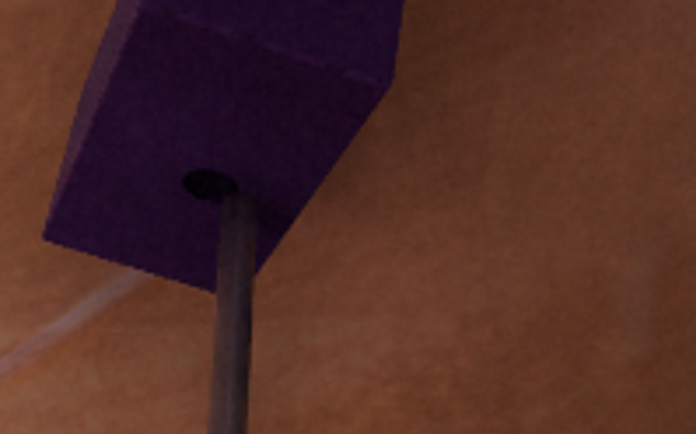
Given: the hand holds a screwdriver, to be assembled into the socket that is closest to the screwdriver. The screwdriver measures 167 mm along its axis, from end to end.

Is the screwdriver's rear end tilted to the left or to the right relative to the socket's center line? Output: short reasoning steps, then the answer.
Leading end at (239, 199)
20 mm back along its center line: (233, 335)
If it were straight, that would be at (213, 334)
The difference has a component of 20.0 px to the right
At about 8.23 px/mm, that's 20.0 / 8.23 = 2.4 mm
Its rear end leans asin(2.4 / 20) = 7° that way, so its leading end points to the left
Final answer: Right
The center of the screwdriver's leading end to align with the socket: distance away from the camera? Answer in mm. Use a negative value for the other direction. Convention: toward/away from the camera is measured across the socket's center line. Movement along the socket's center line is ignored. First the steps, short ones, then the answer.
Leading end at (239, 199), socket at (210, 186)
Gap along the axis ≈ 1.6 mm
Pushed straight in, it lands at (241, 189)
Its miss has a component of 3.1 px nearer to the camera
Scale that way ≈ 4.28 px/mm
Offset = 3.1 / 4.28 = 0.7 mm
Final answer: +0.7
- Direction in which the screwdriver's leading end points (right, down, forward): [0.05, -0.85, 0.53]
